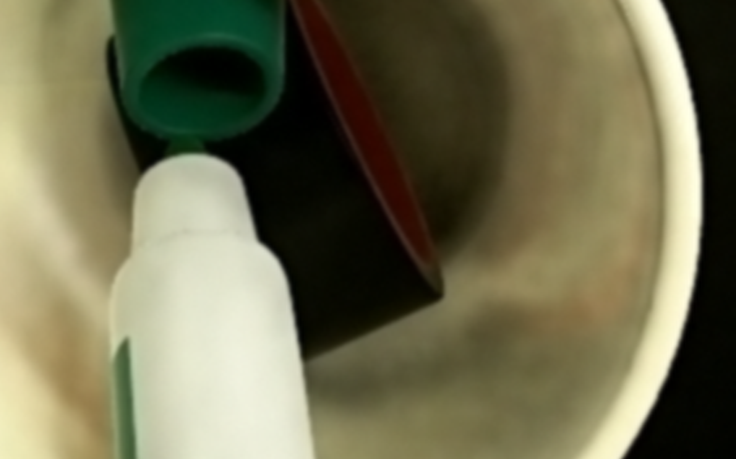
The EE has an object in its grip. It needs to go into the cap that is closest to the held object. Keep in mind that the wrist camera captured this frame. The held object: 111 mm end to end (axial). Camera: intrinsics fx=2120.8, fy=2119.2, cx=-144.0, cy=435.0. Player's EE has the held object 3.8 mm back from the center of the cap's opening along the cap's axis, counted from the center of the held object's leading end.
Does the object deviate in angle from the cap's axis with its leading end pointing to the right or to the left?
Left
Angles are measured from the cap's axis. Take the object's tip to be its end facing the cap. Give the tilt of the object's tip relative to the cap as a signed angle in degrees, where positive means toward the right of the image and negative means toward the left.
-3°
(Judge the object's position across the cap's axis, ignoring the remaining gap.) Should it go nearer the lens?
Yes
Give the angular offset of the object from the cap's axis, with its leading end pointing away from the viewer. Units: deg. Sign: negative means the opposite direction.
5
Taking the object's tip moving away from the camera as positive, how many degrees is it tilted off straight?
5°
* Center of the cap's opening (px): [202, 92]
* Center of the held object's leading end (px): [184, 145]
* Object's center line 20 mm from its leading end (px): [197, 282]
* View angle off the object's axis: 42°
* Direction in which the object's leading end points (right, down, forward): [0.04, -0.76, 0.64]
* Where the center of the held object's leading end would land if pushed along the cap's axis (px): [184, 118]
